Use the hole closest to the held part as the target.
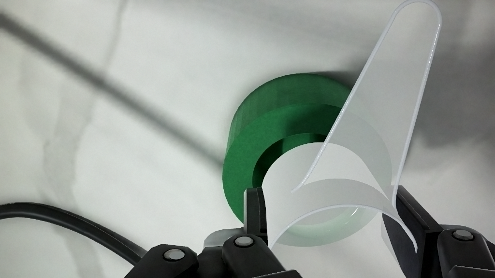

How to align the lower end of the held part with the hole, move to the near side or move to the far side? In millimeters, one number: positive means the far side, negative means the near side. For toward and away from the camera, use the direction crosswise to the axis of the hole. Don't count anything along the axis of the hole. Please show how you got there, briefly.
Leading end at [315, 189], hole at [306, 181]
Gap along the axis ≈ 13.2 mm
Pushed straight in, it lands at [312, 172]
Its miss has a component of 8.6 px to the near side
Scale that way ≈ 1.98 px/mm
Offset = 8.6 / 1.98 = 4.3 mm
=> 4.3
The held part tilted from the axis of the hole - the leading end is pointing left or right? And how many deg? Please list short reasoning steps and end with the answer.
Leading end at [315, 189]
30 mm back along its center line: [329, 234]
If it were straight, that would be at [323, 236]
The difference has a component of 6.6 px right
At about 2.95 px/mm, that's 6.6 / 2.95 = 2.2 mm
Its back end leans asin(2.2 / 30) = 4° that way, so its leading end points left
=> 4° left
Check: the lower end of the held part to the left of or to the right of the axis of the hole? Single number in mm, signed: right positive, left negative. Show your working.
Leading end at [315, 189], hole at [306, 181]
Gap along the axis ≈ 13.2 mm
Pushed straight in, it lands at [312, 172]
Its miss has a component of 7.4 px right
Scale that way ≈ 2.34 px/mm
Offset = 7.4 / 2.34 = 3.2 mm
=> 3.2
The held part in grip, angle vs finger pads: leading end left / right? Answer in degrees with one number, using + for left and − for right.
0
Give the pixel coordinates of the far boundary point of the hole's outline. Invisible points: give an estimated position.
[313, 224]
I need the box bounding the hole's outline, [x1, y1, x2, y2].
[252, 133, 360, 225]
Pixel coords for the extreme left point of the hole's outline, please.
[253, 189]
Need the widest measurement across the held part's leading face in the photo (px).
107
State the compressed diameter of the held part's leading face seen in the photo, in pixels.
90
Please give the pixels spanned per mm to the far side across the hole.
2.0
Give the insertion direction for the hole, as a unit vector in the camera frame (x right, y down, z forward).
[0.04, -0.45, 0.89]
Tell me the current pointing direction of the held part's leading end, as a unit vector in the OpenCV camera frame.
[-0.03, -0.42, 0.91]
